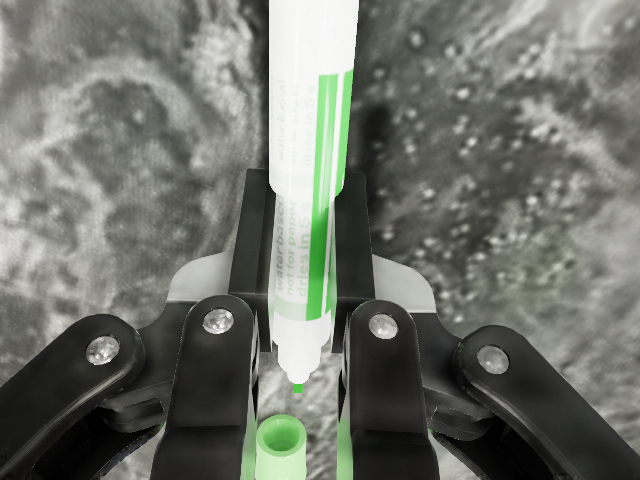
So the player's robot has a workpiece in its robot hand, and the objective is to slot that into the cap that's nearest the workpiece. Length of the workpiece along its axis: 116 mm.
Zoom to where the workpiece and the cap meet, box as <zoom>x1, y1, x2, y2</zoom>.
<zoom>190, 240, 430, 480</zoom>
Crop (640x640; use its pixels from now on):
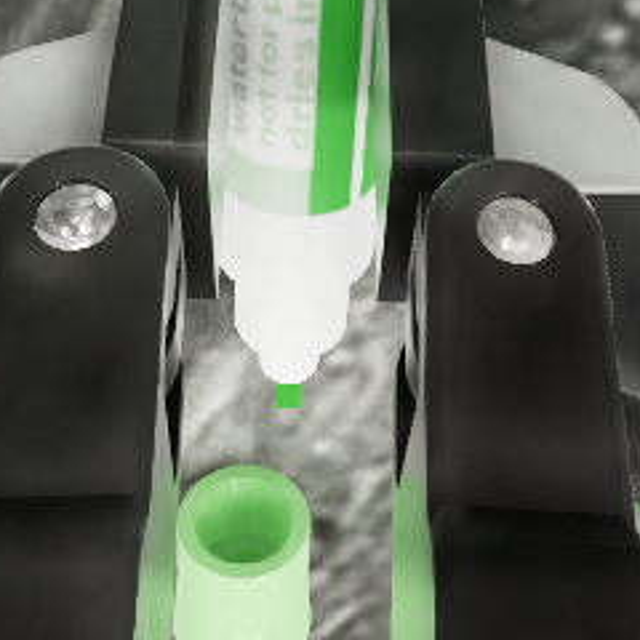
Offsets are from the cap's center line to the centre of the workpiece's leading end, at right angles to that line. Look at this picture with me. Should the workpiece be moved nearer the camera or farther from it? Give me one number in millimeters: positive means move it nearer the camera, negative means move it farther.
-5 mm
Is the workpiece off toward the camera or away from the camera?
toward the camera
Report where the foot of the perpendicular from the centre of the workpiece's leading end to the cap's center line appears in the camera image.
(246,365)
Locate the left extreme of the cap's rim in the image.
(193,518)
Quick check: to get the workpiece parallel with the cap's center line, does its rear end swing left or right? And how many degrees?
0°
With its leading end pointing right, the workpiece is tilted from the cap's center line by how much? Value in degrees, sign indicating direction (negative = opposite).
0
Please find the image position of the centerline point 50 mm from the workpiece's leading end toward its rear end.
(302,38)
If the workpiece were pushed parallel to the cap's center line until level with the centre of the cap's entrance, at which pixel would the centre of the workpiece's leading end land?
(281,553)
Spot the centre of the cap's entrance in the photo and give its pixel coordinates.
(243,519)
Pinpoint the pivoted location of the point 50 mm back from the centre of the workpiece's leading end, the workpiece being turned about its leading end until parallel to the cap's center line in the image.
(302,38)
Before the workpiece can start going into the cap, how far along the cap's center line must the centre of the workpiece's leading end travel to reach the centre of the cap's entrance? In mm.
29 mm
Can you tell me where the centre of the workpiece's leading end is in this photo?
(287,398)
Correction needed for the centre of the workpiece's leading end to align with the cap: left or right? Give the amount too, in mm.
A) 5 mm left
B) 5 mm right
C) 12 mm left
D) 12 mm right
A
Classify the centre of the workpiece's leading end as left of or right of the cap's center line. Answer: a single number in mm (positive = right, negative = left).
+5
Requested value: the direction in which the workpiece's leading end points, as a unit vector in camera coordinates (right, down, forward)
[-0.05, 0.84, 0.54]
